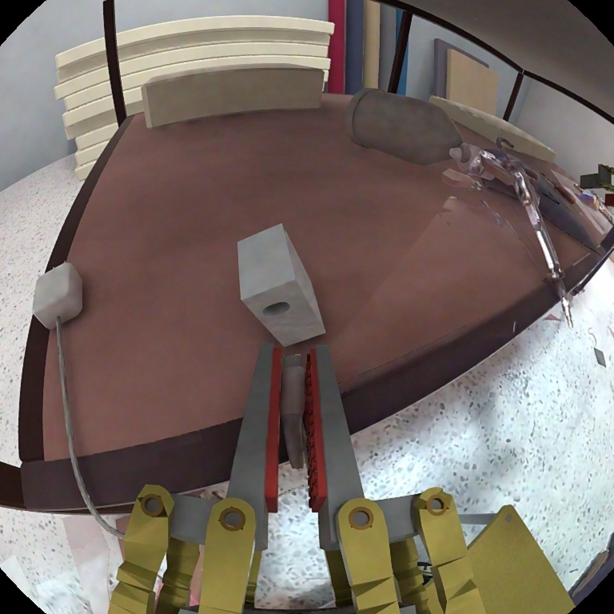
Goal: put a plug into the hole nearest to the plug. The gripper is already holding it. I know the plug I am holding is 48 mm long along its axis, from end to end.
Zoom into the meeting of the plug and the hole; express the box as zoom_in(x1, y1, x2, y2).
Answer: zoom_in(190, 280, 370, 460)
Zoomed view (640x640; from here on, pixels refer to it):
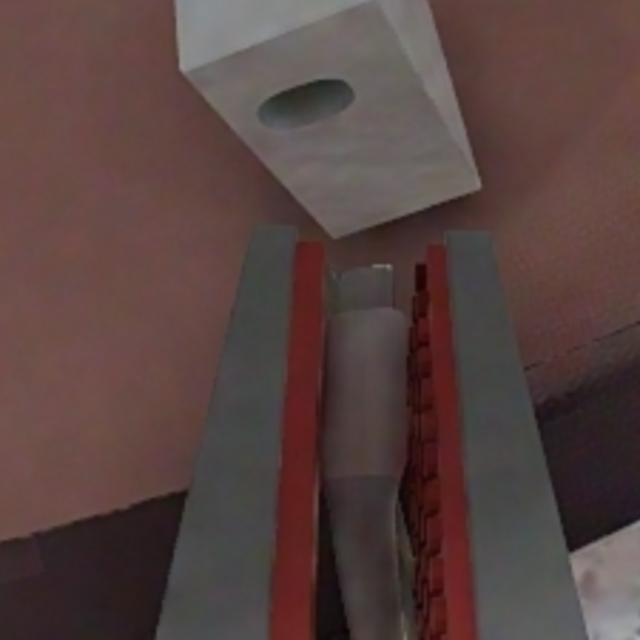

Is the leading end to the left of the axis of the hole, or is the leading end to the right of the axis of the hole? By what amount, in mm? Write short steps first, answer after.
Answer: Leading end at (366, 269), hole at (305, 105)
Gap along the axis ≈ 23.2 mm
Pushed straight in, it lands at (335, 116)
Its miss has a component of 27.1 px to the right
Scale that way ≈ 7.52 px/mm
Offset = 27.1 / 7.52 = 3.6 mm
So: right, 3.6 mm

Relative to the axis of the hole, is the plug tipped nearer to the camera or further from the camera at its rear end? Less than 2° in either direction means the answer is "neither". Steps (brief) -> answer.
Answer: If it were straight, the plug would be seen about 64° from end-on
It's seen about 63° from end-on
Its rear end leans 64 - 63 = 1° nearer to the camera, so its leading end points further from the camera
So: neither

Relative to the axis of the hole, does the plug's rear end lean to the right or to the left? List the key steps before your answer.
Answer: Leading end at (366, 269)
30 mm back along its center line: (368, 509)
If it were straight, that would be at (416, 505)
The difference has a component of 48.4 px to the left
At about 9.17 px/mm, that's 48.4 / 9.17 = 5.3 mm
Its rear end leans asin(5.3 / 30) = 10° that way, so its leading end points to the right
So: left

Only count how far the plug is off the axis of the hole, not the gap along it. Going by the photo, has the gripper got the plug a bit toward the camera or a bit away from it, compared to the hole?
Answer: A bit away from the camera, 3.8 mm.

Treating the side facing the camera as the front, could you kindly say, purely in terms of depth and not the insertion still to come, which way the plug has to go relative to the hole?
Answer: Toward the front

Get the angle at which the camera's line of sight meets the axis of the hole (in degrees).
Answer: 54°

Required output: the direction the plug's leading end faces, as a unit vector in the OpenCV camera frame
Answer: [-0.03, -0.80, 0.60]
